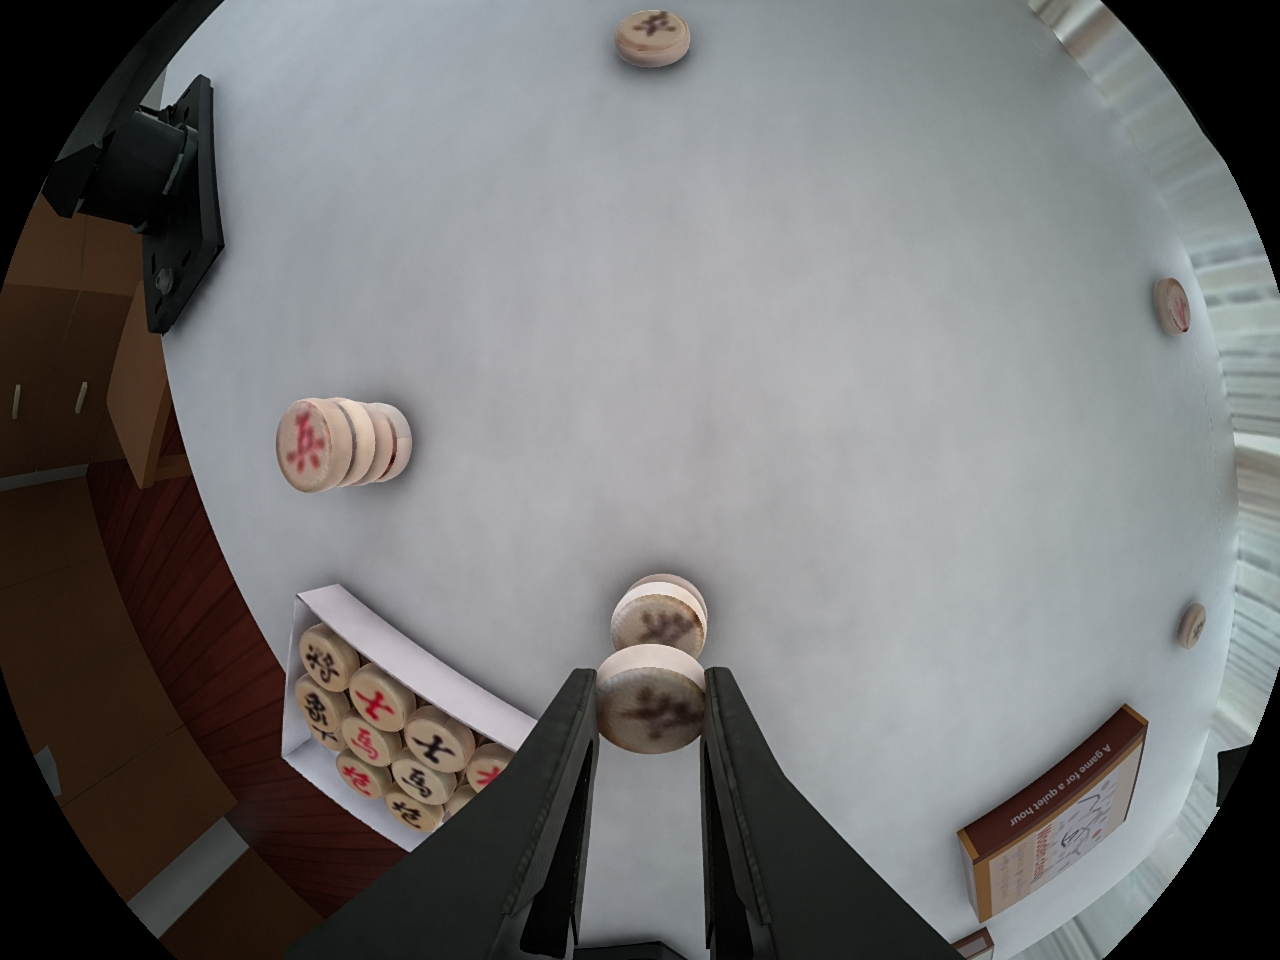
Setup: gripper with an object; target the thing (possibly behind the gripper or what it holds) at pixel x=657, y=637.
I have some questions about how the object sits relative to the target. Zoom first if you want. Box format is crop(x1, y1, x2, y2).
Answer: crop(510, 530, 750, 770)
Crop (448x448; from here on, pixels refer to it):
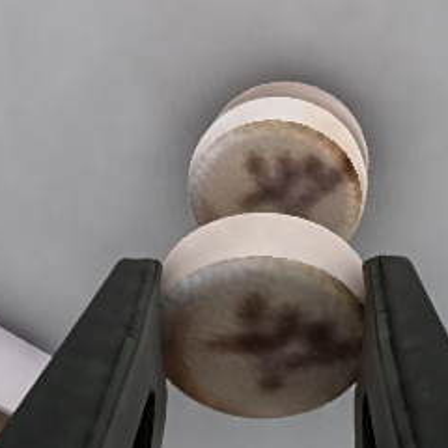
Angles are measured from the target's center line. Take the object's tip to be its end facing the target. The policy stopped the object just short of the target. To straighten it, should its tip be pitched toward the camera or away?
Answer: Its tip should be pitched away from the camera.
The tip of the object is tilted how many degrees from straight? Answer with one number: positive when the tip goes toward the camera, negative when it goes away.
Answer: +3.4°
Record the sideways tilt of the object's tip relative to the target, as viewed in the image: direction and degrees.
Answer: Left, 3.6°
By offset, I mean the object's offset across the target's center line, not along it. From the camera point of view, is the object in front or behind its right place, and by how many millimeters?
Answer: Behind, 1.7 mm
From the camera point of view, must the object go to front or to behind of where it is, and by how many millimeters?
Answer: To front, 1.7 mm
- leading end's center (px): (263, 295)
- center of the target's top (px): (274, 200)
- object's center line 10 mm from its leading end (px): (261, 347)
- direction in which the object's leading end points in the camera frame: [0.05, -0.20, 0.98]
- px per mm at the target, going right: 6.9
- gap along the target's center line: 2.27 cm
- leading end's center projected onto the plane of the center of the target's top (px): (276, 210)
